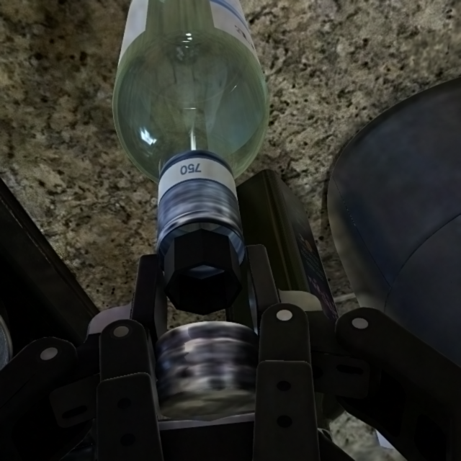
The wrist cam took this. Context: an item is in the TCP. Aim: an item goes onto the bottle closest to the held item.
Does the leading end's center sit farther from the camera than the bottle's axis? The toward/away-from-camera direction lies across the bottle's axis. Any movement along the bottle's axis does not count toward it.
yes
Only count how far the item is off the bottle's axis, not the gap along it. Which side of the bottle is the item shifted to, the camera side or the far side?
The far side, 3 mm.
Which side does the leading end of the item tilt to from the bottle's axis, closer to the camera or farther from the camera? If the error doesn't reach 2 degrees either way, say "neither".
closer
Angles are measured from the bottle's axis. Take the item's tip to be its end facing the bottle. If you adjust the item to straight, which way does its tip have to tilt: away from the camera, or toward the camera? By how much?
Away from the camera, 15 degrees
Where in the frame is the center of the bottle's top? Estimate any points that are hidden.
x=203, y=289
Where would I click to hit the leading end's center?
x=207, y=342
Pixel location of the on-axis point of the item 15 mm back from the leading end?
x=210, y=395
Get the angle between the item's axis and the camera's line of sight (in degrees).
68 degrees
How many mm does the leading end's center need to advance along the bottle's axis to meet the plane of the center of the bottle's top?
18 mm
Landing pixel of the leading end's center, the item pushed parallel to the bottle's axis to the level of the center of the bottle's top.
x=204, y=295
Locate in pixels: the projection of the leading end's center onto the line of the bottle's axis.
x=206, y=336
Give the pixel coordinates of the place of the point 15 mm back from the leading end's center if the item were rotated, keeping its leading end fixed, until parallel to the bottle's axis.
x=210, y=388
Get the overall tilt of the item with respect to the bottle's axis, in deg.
15 degrees
